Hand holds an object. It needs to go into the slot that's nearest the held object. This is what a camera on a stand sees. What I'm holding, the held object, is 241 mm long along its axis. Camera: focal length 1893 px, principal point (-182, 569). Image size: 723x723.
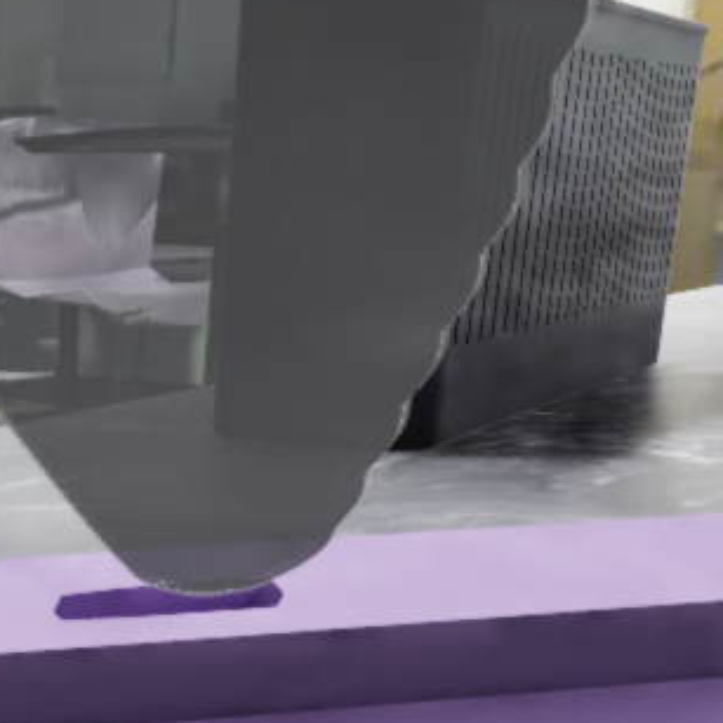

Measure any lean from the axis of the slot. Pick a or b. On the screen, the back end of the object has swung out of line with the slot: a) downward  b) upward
b
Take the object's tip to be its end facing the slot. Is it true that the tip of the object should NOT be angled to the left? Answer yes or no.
no
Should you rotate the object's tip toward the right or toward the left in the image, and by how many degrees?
Toward the left, 20°
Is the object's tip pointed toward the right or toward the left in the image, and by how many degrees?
Toward the right, 20°
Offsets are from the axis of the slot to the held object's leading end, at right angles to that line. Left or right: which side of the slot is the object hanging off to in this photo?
right
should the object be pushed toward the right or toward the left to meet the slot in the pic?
toward the left
